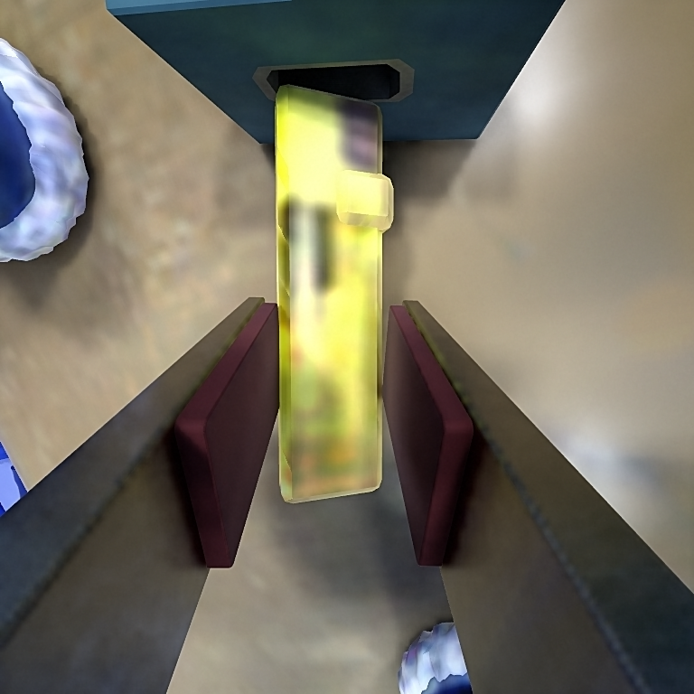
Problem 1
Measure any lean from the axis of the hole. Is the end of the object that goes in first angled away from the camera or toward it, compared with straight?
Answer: away
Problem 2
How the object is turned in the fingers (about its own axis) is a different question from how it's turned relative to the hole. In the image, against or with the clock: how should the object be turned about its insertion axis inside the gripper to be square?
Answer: against the clock
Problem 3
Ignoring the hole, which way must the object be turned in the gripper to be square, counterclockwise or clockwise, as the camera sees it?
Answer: It must be turned counterclockwise in the gripper.
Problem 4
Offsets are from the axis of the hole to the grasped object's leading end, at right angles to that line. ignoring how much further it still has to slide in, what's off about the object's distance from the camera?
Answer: it's too far
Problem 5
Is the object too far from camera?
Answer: Yes
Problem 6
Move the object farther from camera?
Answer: No
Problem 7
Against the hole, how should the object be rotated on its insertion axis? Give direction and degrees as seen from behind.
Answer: Anticlockwise 25°
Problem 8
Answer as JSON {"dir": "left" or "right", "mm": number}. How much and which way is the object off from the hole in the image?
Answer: {"dir": "left", "mm": 1}
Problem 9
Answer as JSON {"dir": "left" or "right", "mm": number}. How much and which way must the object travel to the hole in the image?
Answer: {"dir": "right", "mm": 1}
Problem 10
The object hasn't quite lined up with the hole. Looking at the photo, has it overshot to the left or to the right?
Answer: It has overshot to the left.
